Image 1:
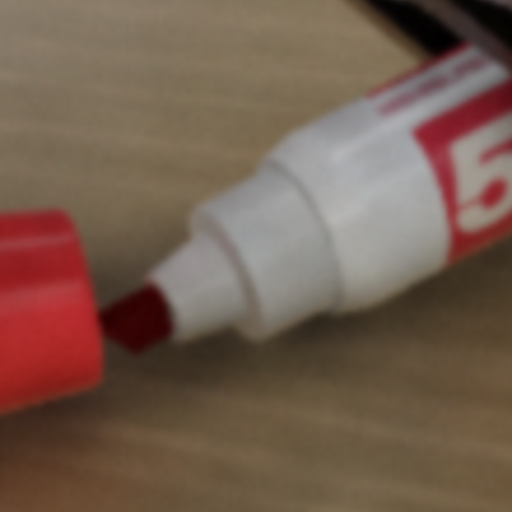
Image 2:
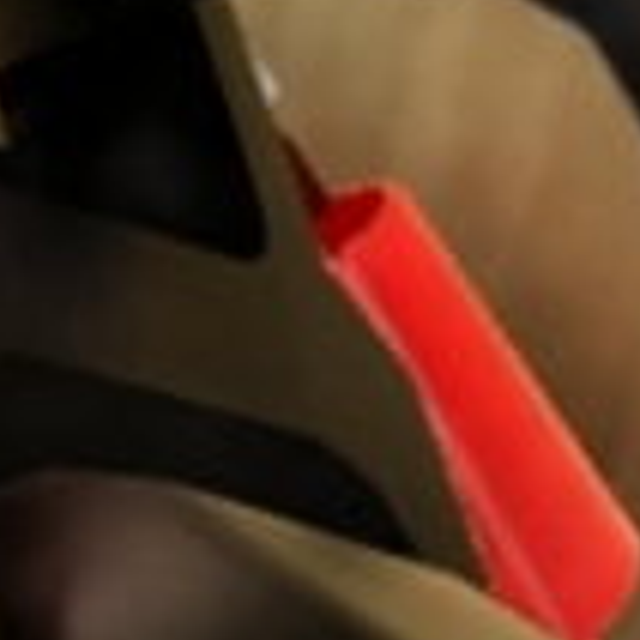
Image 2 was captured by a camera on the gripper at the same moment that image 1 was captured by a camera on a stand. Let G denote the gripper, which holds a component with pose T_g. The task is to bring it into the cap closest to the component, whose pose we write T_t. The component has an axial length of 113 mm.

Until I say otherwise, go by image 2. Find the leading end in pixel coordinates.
(316, 212)
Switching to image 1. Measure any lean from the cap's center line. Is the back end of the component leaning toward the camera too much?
No
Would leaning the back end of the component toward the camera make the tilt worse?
No
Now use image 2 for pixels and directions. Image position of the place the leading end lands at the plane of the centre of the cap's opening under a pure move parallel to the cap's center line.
(323, 225)
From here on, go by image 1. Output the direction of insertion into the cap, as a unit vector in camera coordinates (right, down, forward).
[-0.95, 0.23, -0.19]
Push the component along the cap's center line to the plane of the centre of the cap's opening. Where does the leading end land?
(88, 337)
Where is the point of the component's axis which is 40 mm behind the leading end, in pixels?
(476, 137)
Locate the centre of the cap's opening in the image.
(79, 298)
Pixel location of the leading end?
(97, 335)
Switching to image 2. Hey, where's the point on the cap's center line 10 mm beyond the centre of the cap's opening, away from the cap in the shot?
(189, 99)
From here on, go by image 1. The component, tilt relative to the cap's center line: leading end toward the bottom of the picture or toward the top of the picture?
Down
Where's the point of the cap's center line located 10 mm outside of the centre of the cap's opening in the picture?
(189, 277)
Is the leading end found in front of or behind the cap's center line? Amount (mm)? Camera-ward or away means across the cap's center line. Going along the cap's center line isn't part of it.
In front, 0.7 mm
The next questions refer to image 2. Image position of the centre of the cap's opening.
(282, 259)
